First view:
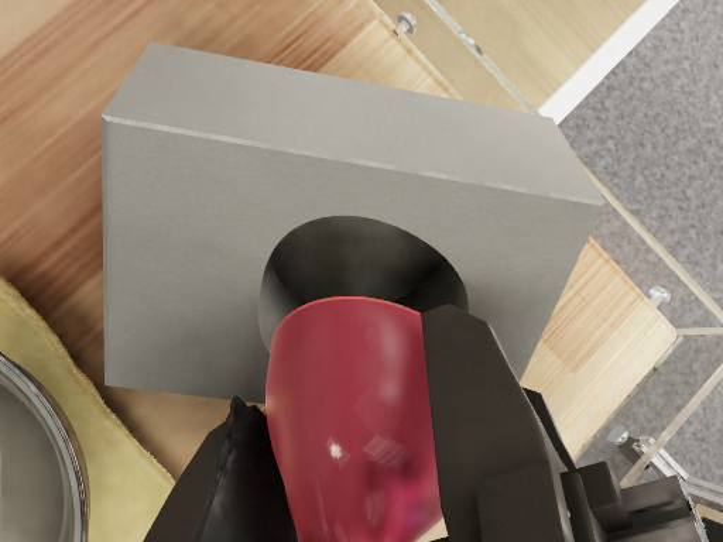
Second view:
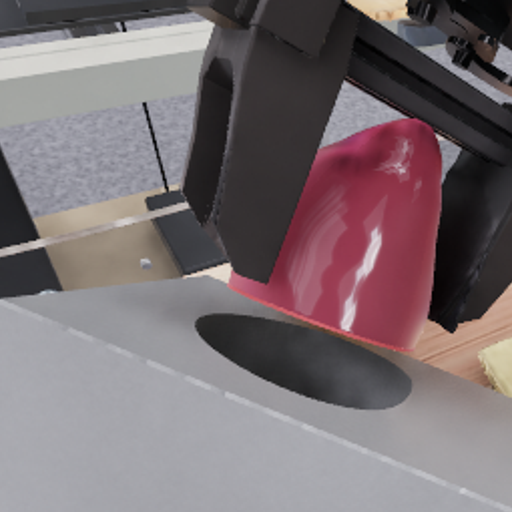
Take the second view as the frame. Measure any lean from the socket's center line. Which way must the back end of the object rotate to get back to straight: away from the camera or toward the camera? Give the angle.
Toward the camera, 9°
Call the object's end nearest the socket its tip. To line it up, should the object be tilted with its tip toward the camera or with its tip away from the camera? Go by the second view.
Tilt it 9° with its tip away from the camera.
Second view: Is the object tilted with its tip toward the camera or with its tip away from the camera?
It's tilted 9° with its tip toward the camera.
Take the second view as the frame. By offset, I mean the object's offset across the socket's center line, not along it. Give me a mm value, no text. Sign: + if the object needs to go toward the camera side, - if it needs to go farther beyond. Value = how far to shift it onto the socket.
10.2
